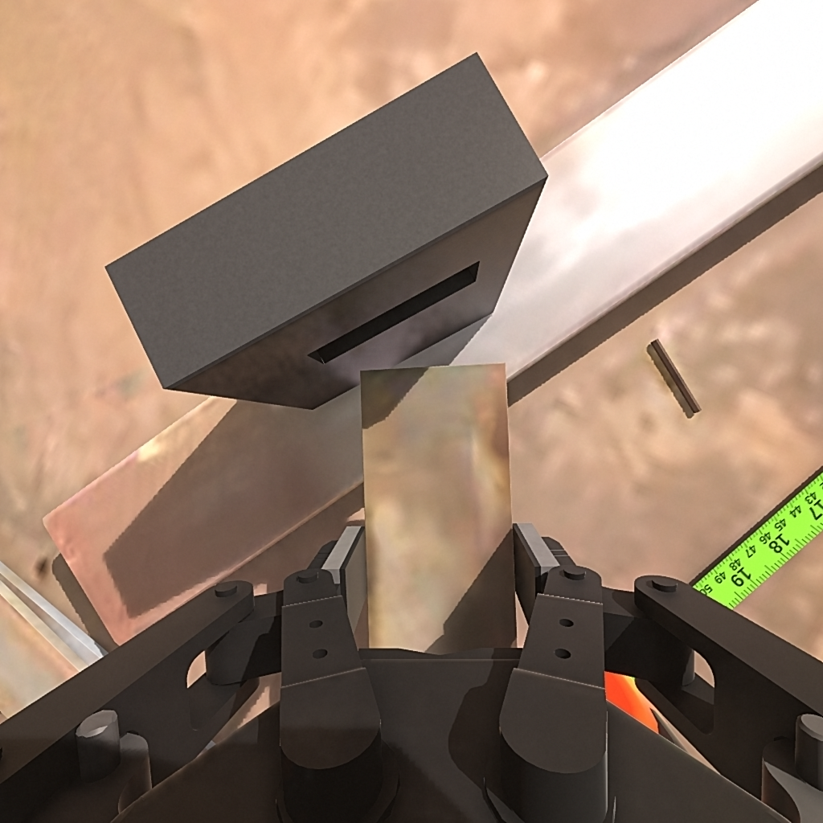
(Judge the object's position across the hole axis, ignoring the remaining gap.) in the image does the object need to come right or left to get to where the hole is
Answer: left

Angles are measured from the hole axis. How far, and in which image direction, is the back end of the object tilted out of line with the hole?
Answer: 25° to the left

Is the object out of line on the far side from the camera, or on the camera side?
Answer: On the far side from the camera, 25 mm.

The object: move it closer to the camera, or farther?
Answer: Closer

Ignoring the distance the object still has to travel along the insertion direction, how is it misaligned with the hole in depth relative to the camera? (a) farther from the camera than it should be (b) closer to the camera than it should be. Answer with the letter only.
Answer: a
